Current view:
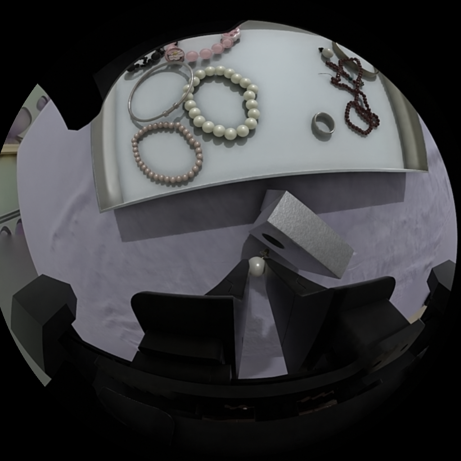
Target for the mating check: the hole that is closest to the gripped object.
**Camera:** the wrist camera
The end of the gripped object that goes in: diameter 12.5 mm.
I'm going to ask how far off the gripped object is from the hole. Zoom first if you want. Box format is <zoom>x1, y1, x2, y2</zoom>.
<zoom>230, 200, 330, 300</zoom>
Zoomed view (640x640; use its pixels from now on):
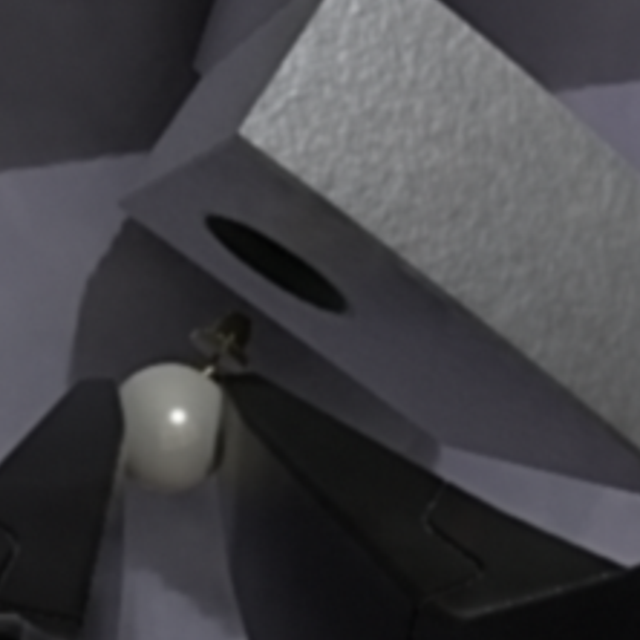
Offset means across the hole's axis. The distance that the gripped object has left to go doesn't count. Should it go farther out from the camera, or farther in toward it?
Farther in toward the camera, 6.3 mm.
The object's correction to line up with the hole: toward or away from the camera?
Toward
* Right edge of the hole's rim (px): (346, 312)
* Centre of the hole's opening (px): (275, 265)
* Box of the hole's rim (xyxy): [204, 215, 347, 313]
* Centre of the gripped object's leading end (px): (243, 316)
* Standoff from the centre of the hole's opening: 5.0 mm
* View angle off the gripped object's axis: 75°
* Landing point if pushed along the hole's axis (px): (269, 276)
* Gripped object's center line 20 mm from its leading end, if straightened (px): (133, 476)
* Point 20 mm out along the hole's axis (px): (161, 434)
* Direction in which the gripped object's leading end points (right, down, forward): [0.58, -0.78, 0.22]
